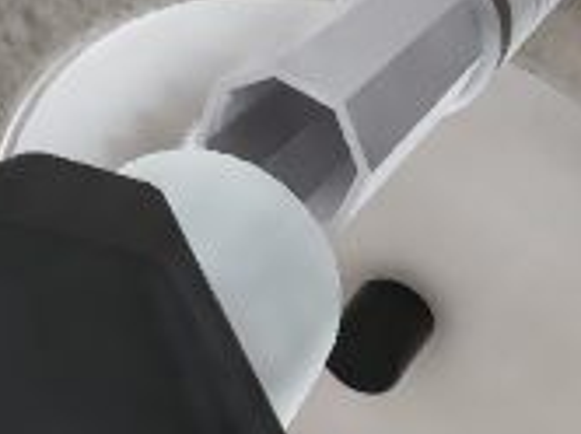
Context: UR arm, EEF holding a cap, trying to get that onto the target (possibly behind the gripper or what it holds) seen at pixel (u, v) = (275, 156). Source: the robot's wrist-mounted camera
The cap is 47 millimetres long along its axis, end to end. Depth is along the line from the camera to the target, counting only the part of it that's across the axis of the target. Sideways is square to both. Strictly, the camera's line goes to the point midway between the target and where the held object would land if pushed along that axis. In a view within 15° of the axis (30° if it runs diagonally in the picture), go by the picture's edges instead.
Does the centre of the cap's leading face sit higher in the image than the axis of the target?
no
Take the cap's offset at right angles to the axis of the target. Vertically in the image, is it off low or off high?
Low
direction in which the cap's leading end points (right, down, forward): [0.53, -0.34, 0.78]
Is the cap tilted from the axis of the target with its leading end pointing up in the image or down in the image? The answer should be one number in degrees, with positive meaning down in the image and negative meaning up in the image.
0
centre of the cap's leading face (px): [208, 274]
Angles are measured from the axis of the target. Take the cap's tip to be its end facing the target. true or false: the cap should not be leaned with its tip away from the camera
true
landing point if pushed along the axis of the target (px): [302, 183]
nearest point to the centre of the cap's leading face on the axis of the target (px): [178, 242]
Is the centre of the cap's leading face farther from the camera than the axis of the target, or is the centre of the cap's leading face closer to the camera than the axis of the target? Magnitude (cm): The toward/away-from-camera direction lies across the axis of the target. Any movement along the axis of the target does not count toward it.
closer, 0.01 cm
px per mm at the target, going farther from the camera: 6.3
